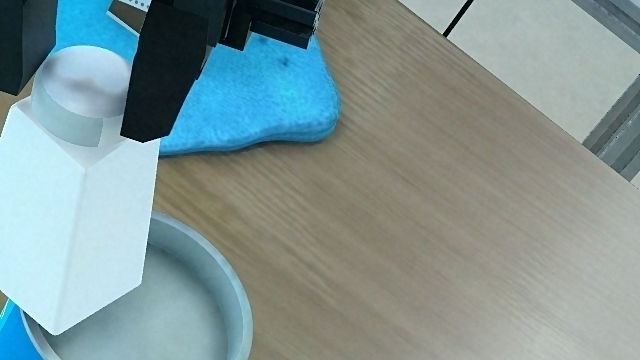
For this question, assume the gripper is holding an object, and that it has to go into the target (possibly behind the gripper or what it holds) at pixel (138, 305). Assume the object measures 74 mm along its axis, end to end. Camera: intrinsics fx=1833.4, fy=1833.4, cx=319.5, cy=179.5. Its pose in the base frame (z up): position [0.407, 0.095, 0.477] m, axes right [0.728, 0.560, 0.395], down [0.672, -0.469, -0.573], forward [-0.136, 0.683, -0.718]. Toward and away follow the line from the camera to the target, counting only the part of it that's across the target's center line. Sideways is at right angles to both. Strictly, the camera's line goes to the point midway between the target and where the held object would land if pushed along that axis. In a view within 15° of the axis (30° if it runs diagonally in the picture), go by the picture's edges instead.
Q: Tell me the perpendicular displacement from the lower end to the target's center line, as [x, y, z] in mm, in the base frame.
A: [21.7, 15.4, 0.0]
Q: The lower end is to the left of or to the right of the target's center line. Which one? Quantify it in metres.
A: left, 0.0254 m
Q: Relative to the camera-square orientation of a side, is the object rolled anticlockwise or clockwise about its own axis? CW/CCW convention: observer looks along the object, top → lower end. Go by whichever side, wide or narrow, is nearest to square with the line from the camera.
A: clockwise
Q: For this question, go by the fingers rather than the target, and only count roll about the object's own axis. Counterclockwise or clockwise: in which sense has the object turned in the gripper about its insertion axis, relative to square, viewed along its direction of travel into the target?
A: Clockwise
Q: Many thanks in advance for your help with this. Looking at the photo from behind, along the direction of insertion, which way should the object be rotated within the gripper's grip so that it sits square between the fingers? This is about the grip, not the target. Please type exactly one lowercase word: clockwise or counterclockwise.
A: counterclockwise
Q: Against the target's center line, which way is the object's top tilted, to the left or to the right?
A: left
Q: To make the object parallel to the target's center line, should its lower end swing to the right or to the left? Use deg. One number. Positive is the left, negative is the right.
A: 9.4
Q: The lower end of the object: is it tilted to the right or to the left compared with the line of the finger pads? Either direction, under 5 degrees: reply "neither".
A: neither
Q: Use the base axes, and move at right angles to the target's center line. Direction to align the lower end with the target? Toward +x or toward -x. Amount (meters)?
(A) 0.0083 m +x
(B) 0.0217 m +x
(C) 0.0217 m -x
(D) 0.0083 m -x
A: B
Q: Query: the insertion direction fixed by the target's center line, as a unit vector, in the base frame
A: [0.00, 0.00, -1.00]
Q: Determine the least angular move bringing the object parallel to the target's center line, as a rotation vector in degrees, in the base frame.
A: [-1, 10, 0]
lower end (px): (50, 269)
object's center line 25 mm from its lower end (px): (65, 207)
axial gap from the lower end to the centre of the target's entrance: 0.0051 m
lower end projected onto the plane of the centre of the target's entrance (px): (44, 279)
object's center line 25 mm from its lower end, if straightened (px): (78, 216)
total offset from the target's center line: 0.0266 m
